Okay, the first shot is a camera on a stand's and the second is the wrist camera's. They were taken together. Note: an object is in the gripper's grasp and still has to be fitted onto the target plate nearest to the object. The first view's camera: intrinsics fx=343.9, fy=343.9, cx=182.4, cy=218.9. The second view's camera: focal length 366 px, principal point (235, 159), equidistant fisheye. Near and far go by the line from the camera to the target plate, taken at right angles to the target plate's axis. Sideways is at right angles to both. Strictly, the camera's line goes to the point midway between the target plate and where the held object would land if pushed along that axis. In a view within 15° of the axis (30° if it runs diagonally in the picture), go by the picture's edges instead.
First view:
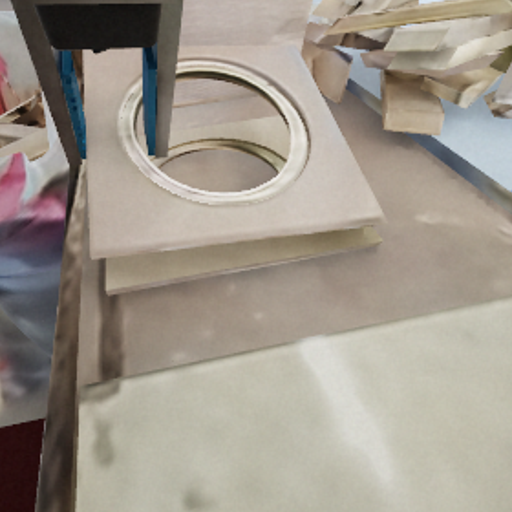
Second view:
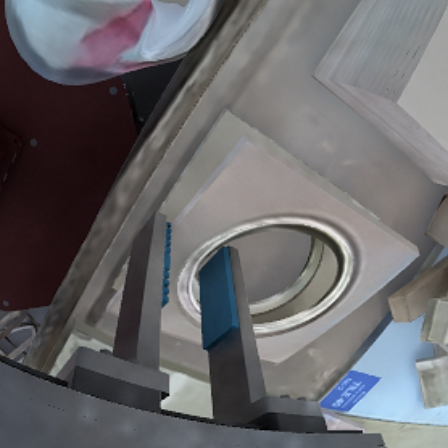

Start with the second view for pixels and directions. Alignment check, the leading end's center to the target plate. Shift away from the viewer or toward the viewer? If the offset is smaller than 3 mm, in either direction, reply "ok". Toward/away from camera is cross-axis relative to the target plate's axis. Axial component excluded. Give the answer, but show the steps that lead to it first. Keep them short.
The second view: leading end at (266, 282), target plate at (253, 255)
The first view: leading end at (214, 130), target plate at (215, 180)
Let g be the gap along the axis, d the offset away from the second view's camera, and s the offset to the right in the second view
s ≈ -0.9 mm
In the second view it looks 15.9 mm out along the axis: 0.5 g + 0.86 d = 15.9
In the first view it looks 24.6 mm out along the axis: 0.8 g - 0.17 d + 0.58 s = 24.6
Solving: g = 31.4 mm, d = 0.2 mm
Final answer: ok

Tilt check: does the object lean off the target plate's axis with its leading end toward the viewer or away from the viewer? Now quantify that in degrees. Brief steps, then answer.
If it were straight, the object would be seen about 35° from end-on
It's seen about 50° from end-on
Its tail end leans 50 - 35 = 15° away from the viewer, so its leading end points toward the viewer
Final answer: 15 deg toward

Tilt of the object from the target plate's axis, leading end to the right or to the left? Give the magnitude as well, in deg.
12 deg right
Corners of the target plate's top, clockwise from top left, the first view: (104, 140), (280, 114), (385, 241), (104, 291)
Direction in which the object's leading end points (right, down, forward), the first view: [-0.09, 0.50, 0.86]
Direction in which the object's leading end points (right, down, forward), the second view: [-0.10, -0.50, 0.86]
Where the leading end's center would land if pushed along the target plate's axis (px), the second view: (252, 256)
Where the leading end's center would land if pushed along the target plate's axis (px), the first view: (214, 181)
